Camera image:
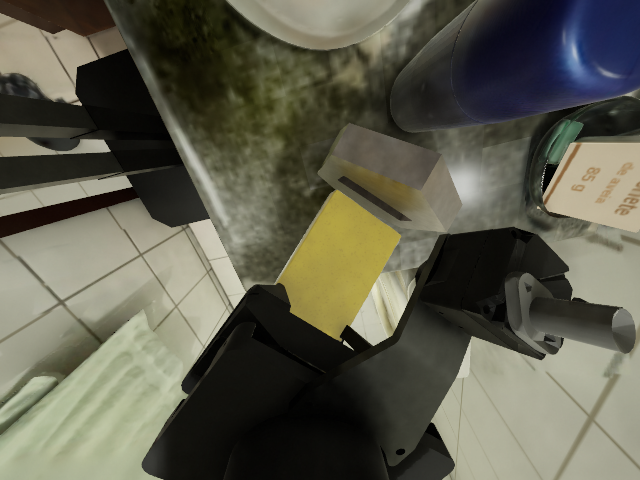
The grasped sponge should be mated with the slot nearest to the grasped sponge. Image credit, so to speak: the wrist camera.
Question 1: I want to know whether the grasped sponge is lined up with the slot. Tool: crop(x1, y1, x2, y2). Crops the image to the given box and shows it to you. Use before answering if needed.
crop(240, 90, 450, 300)
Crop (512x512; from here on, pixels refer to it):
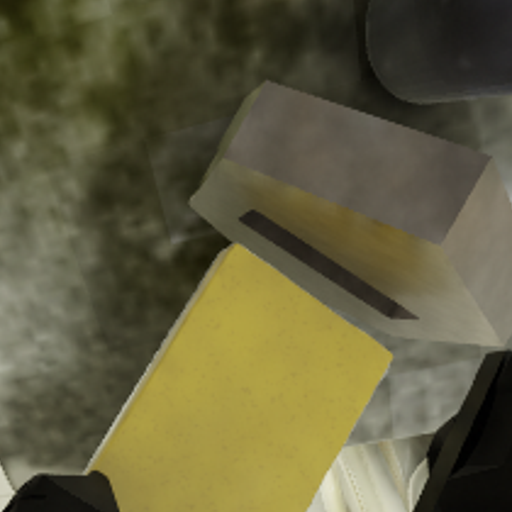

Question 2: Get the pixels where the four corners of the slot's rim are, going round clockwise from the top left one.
[236, 219], [252, 208], [423, 320], [390, 319]

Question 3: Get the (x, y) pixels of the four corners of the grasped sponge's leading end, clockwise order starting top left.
[220, 250], [236, 238], [399, 353], [367, 353]

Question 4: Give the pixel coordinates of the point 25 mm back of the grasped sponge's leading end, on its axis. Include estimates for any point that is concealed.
[272, 360]

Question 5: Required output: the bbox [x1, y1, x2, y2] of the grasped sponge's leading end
[220, 238, 399, 353]

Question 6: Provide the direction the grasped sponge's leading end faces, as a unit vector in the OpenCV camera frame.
[0.52, -0.85, 0.09]

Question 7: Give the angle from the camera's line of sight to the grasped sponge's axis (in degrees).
72.2

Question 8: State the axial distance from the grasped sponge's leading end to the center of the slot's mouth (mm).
13.4

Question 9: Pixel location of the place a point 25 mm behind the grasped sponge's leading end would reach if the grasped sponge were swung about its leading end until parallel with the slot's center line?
[273, 362]

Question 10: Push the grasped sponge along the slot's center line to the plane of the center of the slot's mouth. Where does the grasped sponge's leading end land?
[326, 268]

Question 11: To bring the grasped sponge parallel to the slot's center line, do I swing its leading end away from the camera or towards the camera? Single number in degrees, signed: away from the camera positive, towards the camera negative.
-6.1

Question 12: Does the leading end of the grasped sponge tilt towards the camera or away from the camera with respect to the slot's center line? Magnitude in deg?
6.1 deg away

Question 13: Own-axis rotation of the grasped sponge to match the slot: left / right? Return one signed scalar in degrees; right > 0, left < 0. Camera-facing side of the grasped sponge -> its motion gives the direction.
-0.1
